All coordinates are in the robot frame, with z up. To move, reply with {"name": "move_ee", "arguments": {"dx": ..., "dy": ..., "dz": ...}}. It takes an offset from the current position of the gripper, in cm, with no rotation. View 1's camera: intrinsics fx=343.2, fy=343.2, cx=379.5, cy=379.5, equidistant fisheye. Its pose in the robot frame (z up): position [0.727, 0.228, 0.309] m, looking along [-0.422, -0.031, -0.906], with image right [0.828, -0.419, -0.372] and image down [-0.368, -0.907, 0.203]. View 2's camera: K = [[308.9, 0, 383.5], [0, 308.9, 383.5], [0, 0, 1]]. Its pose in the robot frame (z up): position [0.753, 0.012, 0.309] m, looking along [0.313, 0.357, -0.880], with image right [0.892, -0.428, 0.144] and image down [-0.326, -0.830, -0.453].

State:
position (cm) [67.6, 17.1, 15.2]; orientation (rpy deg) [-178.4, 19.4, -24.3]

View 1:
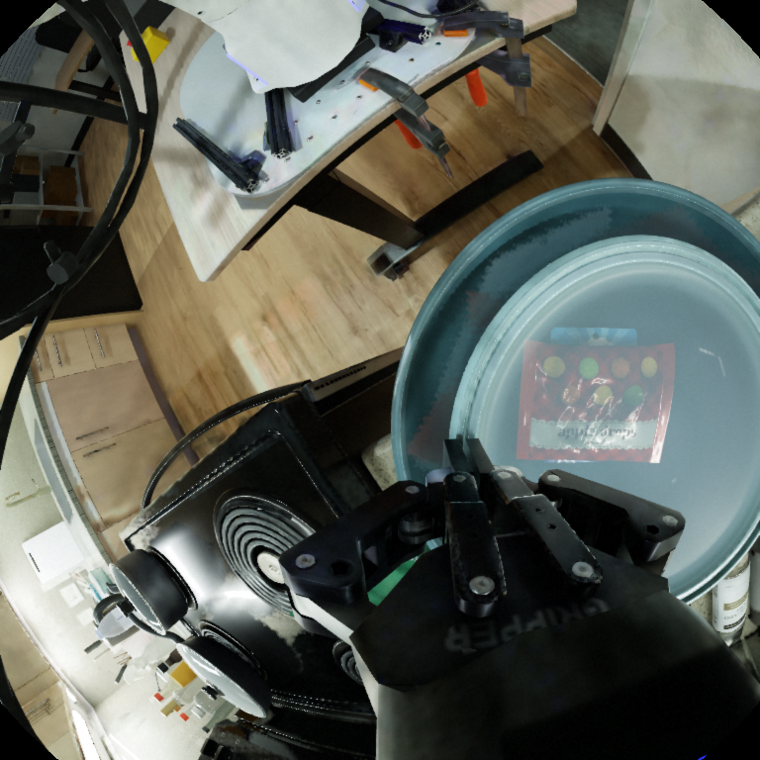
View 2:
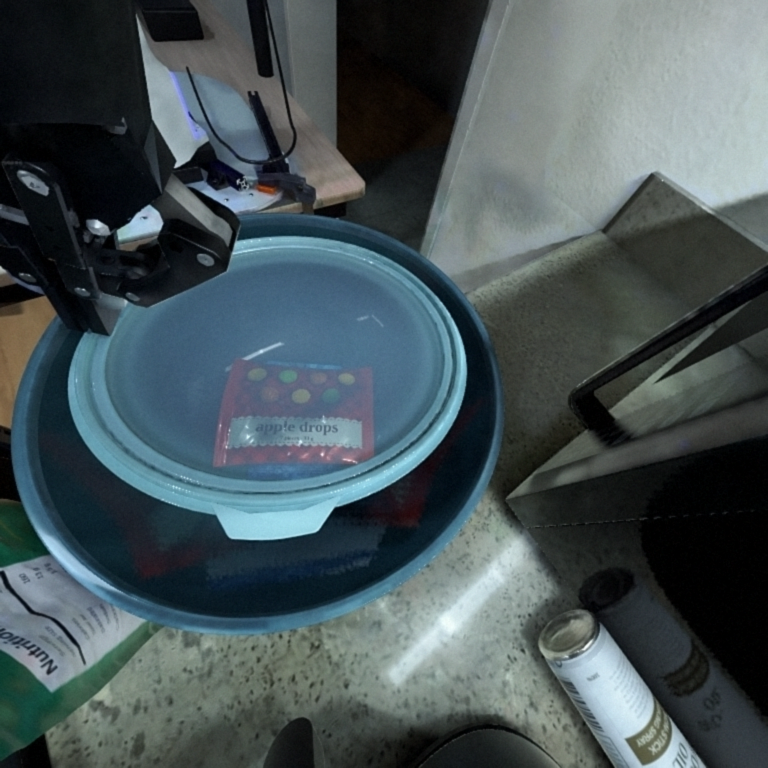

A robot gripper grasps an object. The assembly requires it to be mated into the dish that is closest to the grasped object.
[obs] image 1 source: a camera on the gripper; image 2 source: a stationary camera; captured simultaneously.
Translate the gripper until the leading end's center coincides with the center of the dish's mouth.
{"name": "move_ee", "arguments": {"dx": 0.0, "dy": 0.0, "dz": -1.5}}
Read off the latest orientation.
[-178.4, 19.4, -24.3]
